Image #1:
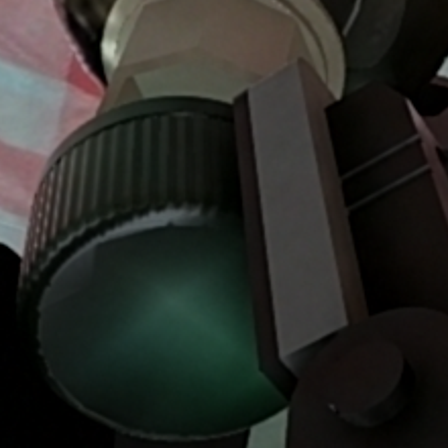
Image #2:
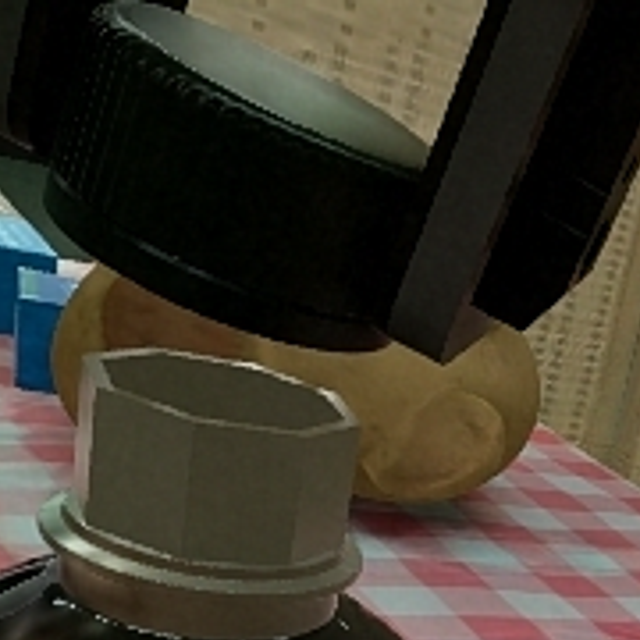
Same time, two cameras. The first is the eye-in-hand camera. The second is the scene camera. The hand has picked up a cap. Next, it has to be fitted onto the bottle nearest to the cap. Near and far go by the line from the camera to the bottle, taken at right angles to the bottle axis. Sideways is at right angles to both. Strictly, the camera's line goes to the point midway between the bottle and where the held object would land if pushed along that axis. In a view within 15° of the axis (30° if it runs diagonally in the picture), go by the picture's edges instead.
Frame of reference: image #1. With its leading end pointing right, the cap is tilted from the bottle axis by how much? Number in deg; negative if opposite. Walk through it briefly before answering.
Leading end at (178, 219)
10 mm back along its center line: (178, 283)
If it were straight, that would be at (157, 286)
The difference has a component of 18.9 px right
At about 10.56 px/mm, that's 18.9 / 10.56 = 1.8 mm
Its rear end leans asin(1.8 / 10) = 10° that way, so its leading end points left
Answer: -10

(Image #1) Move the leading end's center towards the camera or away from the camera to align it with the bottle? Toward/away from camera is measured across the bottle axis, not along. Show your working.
Image #1: leading end at (178, 219), bottle at (196, 143)
Image #2: leading end at (231, 269), bottle at (227, 389)
Let g be the gap along the axis, d the offset away from image #1's camera, and s the offset to the right in image #1
s ≈ 0.6 mm
In image #1 it looks 7.9 mm out along the axis: 0.61 g + 0.79 d = 7.9
In image #2 it looks 11.0 mm out along the axis: 0.96 g - 0.09 d - 0.25 s = 11.0
Solving: g = 11.7 mm, d = 1.0 mm
Answer: Towards

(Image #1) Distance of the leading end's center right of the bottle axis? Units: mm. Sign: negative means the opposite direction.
+0.6

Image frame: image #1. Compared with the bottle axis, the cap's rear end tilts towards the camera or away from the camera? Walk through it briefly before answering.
Leading end at (178, 219)
10 mm back along its center line: (178, 283)
If it were straight, that would be at (157, 286)
The difference has a component of 8.1 px towards the camera
At about 7.5 px/mm, that's 8.1 / 7.5 = 1.1 mm
Its rear end leans asin(1.1 / 10) = 6° that way, so its leading end points away from the camera
Answer: Towards
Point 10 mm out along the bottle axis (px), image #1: (178, 200)
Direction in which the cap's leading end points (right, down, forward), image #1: [0.01, -0.58, 0.82]
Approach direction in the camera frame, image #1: [0.21, -0.62, 0.76]
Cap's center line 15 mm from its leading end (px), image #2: (281, 114)
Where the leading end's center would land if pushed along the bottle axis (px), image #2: (218, 390)
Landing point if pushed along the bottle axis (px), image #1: (199, 152)
